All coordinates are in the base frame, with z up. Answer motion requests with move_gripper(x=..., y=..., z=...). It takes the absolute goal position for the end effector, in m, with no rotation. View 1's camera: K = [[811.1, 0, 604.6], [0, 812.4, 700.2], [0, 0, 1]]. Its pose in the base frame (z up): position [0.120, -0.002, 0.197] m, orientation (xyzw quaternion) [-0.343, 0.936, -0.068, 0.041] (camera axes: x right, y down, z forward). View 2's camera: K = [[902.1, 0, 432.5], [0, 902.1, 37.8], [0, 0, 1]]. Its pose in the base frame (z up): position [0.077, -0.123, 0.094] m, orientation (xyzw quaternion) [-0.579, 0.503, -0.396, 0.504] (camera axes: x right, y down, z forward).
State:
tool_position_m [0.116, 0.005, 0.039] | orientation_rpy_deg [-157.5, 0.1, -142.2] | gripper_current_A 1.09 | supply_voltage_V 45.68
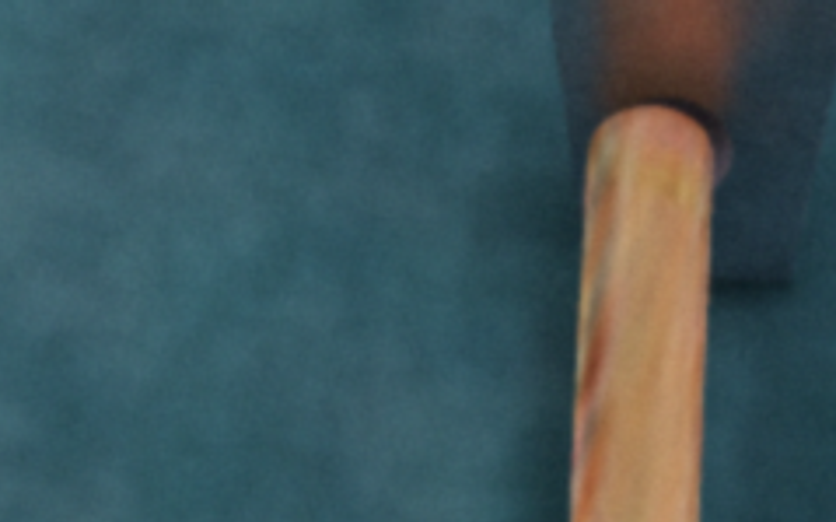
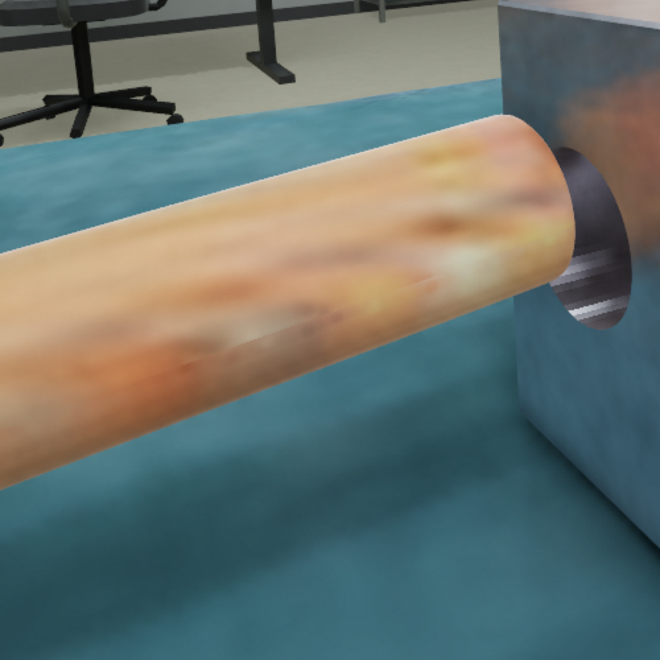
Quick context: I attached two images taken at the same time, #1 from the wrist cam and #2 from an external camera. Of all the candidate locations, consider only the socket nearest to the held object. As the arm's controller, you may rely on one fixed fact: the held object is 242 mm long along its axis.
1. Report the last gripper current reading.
1.09 A
